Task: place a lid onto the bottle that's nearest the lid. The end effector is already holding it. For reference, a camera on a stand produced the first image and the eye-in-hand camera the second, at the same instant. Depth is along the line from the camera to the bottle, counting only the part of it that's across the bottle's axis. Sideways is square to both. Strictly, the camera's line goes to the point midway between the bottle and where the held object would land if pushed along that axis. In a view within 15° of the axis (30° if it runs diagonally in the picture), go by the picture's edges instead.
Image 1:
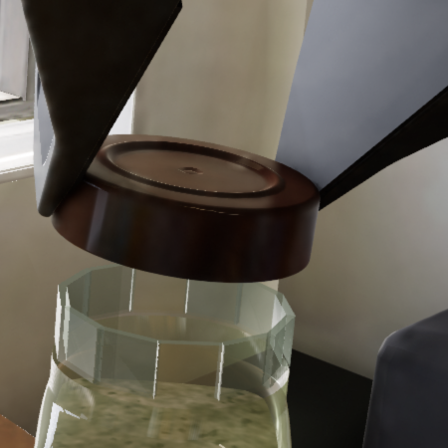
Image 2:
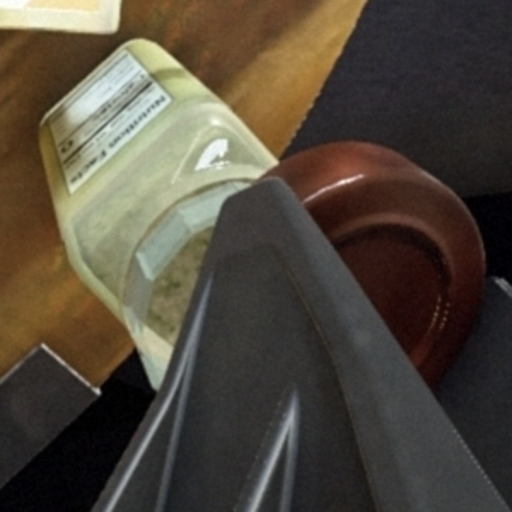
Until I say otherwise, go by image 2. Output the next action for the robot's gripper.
Tilt the lid's rear end 4 degrees towards the camera, pivoting on its leading end. Move the lid 13.6 mm left and 1.2 mm away from the camera. Then push it straight on.
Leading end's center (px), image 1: (179, 235)
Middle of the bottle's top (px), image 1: (175, 300)
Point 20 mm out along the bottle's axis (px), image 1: (185, 182)
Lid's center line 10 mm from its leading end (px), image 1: (188, 180)
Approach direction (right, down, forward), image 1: [-0.08, 0.97, 0.21]
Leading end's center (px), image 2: (327, 272)
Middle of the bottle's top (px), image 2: (250, 311)
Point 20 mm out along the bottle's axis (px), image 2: (296, 384)
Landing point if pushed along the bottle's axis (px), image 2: (310, 254)
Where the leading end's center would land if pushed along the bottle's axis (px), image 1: (176, 272)
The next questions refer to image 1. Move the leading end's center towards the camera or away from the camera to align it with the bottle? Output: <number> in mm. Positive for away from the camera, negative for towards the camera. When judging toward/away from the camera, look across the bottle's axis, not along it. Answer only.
-13.6
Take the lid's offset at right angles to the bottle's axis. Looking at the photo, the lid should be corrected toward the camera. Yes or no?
Yes
